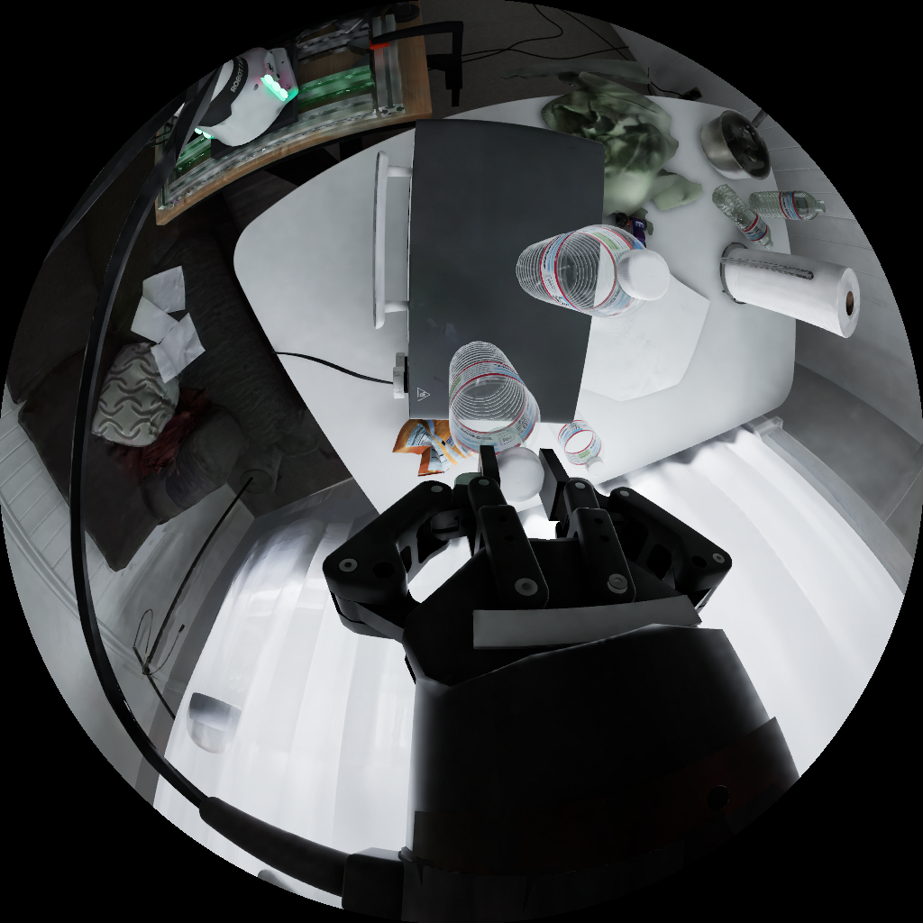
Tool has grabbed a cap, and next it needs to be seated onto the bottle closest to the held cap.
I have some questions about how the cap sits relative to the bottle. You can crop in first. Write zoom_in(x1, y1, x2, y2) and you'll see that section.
zoom_in(450, 410, 570, 530)
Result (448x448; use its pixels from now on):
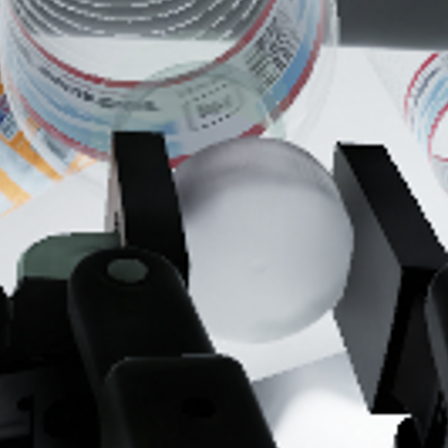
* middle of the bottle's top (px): (197, 145)
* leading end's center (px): (247, 224)
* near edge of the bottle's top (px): (174, 68)
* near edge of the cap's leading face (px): (223, 140)
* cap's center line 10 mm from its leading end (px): (257, 261)
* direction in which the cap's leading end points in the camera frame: [0.00, -0.47, 0.88]
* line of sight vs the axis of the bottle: 31°
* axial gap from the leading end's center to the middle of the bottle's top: 23.3 mm
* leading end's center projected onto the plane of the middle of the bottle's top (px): (221, 140)

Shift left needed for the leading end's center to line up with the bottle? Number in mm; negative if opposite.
3.8

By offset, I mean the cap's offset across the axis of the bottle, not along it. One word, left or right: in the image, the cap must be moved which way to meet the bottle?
left

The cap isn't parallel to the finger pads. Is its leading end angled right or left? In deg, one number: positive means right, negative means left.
0
